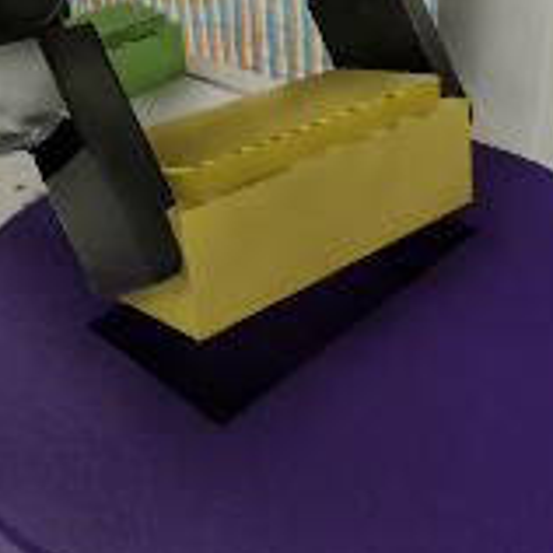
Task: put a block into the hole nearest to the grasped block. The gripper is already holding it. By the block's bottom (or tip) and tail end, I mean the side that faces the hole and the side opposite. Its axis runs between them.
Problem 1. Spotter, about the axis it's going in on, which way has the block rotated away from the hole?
Clockwise

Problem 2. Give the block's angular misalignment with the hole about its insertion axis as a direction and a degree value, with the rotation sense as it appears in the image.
clockwise 3 deg

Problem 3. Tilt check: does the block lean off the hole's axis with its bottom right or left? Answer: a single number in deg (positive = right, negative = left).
3

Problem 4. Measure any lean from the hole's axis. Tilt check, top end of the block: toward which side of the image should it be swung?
Right

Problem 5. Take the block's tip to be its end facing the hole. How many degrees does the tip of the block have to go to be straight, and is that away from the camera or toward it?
11°, away from the camera

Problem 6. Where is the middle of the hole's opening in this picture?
[290, 275]

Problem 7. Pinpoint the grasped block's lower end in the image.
[287, 240]

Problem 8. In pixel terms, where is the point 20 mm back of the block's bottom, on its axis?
[274, 131]

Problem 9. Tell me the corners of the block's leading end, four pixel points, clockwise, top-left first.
[88, 283], [344, 174], [472, 200], [200, 341]

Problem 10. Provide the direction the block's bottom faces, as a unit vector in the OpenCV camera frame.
[0.14, 0.93, 0.34]

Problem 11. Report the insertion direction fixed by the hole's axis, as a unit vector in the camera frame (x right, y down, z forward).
[0.10, 0.85, 0.52]

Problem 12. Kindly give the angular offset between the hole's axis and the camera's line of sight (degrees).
54°

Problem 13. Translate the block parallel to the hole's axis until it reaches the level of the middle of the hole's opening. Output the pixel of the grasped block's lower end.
[289, 274]

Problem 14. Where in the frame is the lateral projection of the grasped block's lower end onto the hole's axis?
[288, 241]

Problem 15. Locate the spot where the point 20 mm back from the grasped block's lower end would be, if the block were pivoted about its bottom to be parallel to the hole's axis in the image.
[281, 139]
